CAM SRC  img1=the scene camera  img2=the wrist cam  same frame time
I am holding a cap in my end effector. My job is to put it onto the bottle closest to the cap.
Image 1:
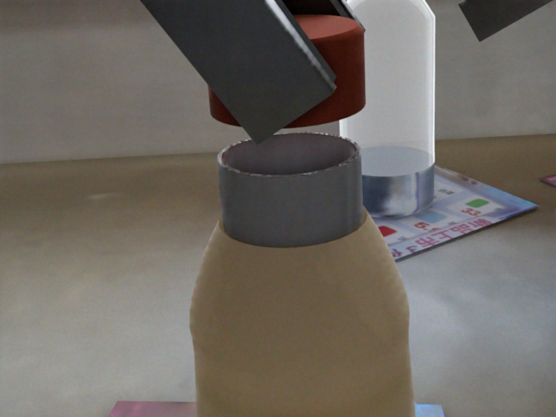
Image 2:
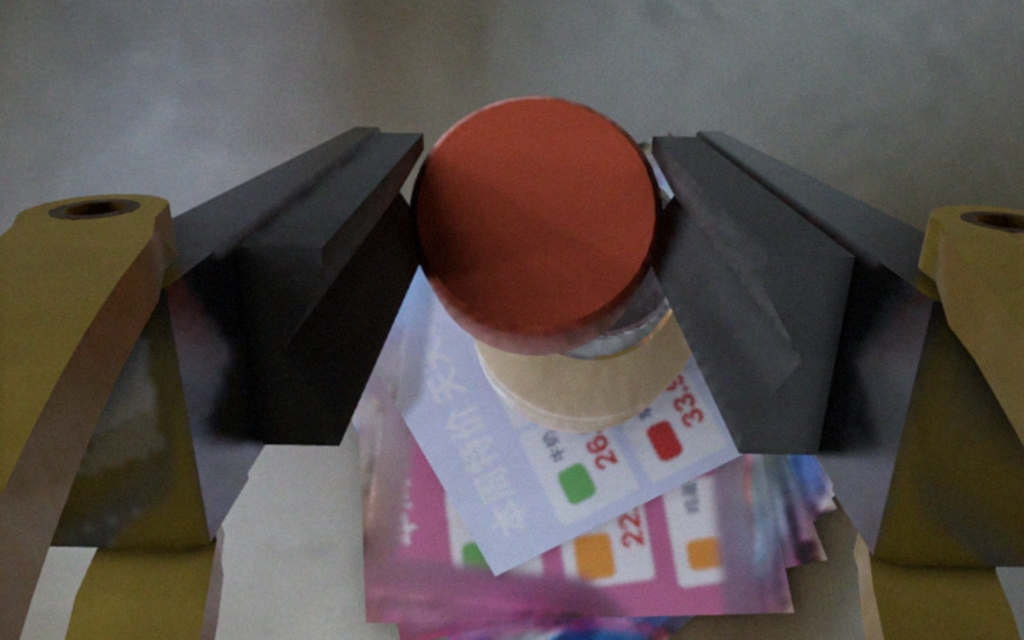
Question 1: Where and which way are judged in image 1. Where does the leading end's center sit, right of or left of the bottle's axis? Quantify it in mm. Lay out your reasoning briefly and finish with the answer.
Leading end at (287, 105), bottle at (288, 153)
Gap along the axis ≈ 8.8 mm
Pushed straight on, it lands at (289, 138)
Its miss has a component of 2.4 px right
Scale that way ≈ 3.93 px/mm
Offset = 2.4 / 3.93 = 0.6 mm
Answer: right, 0.6 mm
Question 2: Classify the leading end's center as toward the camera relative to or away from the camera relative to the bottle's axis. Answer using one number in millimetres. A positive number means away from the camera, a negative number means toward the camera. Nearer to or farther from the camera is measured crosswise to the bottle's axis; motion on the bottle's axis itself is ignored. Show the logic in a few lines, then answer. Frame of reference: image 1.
Image 1: leading end at (287, 105), bottle at (288, 153)
Image 2: leading end at (535, 246), bottle at (597, 250)
Let g be the gap along the axis, d the offset away from image 1's camera, and s the offset to the right in image 1
s ≈ 0.6 mm
In image 1 it looks 12.1 mm out along the axis: 0.95 g + 0.31 d = 12.1
In image 2 it looks -11.0 mm across the axis (right is positive): -0.9 d - 0.45 s = -11.0
Solving: g = 8.8 mm, d = 11.9 mm
Answer: 11.9
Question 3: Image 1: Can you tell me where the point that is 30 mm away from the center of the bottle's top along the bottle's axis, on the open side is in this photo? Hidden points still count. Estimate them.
(280, 30)
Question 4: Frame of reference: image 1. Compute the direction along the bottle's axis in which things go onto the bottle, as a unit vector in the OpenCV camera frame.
[0.07, 0.92, 0.38]
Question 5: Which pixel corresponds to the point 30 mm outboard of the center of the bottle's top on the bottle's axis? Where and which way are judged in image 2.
(611, 195)
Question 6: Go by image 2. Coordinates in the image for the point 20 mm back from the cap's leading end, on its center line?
(535, 209)
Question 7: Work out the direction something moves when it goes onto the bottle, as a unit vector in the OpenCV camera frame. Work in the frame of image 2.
[0.04, 0.19, 0.98]
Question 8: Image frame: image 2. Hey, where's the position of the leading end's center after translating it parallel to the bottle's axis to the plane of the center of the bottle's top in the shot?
(535, 260)
